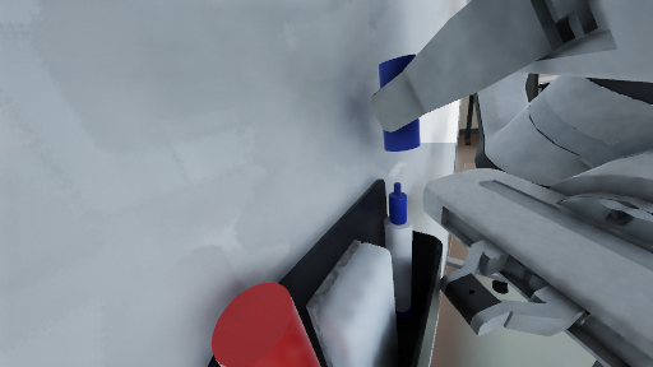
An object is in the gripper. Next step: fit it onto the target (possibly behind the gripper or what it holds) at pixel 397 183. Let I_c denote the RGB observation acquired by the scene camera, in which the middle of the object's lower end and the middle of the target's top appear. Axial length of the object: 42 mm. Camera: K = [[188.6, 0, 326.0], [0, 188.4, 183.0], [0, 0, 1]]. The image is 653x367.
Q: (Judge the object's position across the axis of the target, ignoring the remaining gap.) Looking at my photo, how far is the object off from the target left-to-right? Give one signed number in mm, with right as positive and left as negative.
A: +3.1 mm
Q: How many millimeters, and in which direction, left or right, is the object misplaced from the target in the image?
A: 3.1 mm, right
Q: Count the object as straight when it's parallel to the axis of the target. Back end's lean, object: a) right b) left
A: b
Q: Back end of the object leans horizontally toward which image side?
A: Left
